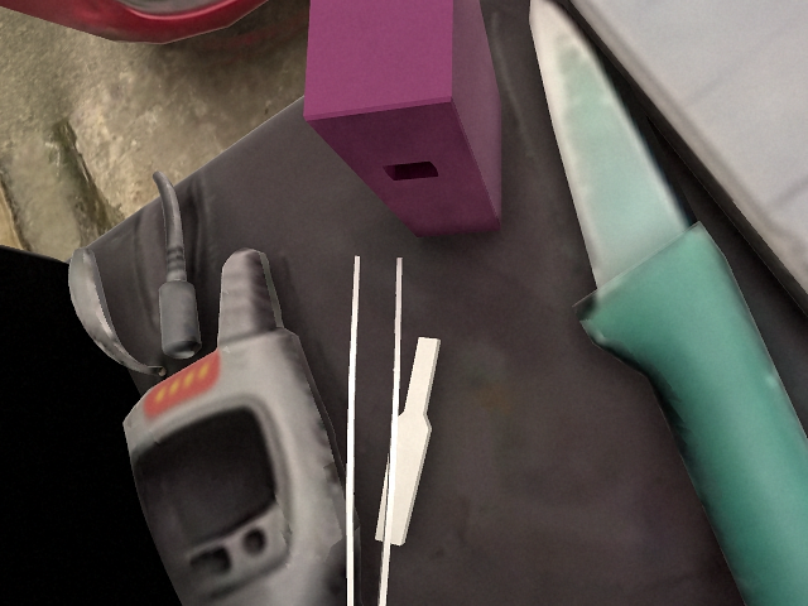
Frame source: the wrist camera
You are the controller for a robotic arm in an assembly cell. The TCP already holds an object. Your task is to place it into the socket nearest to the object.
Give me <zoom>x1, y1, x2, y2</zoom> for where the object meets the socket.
<zoom>240, 110, 560, 430</zoom>
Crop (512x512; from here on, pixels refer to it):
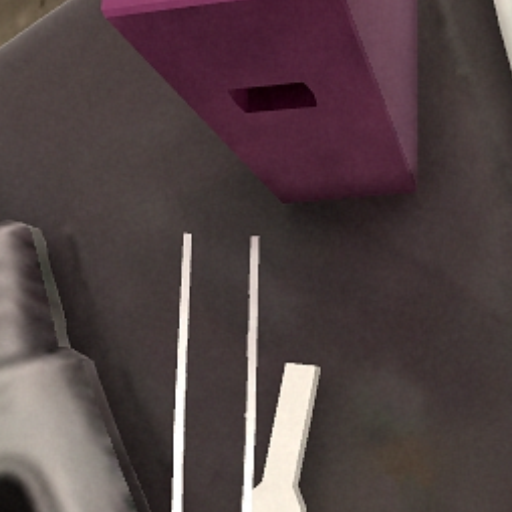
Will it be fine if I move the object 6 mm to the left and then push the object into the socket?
Not yet. That move goes the wrong way. Swing the object's back end 14° further from the camera, pivoting on its leading end. Roll it 20° anticlockwise, as seen from its back end. Move the object 6 mm to the right. Then slide it straight in.
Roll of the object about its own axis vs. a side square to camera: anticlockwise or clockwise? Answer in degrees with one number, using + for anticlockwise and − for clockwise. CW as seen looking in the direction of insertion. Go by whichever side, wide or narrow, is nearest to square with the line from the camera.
0
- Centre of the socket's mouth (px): [273, 98]
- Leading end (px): [221, 236]
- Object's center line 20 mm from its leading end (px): [215, 398]
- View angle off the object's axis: 63°
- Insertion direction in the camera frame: [0.03, -0.99, 0.16]
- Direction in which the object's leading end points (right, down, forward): [0.01, -0.92, 0.38]
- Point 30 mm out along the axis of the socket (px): [267, 341]
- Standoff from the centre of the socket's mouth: 18 mm
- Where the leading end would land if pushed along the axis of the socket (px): [226, 97]
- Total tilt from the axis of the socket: 14°
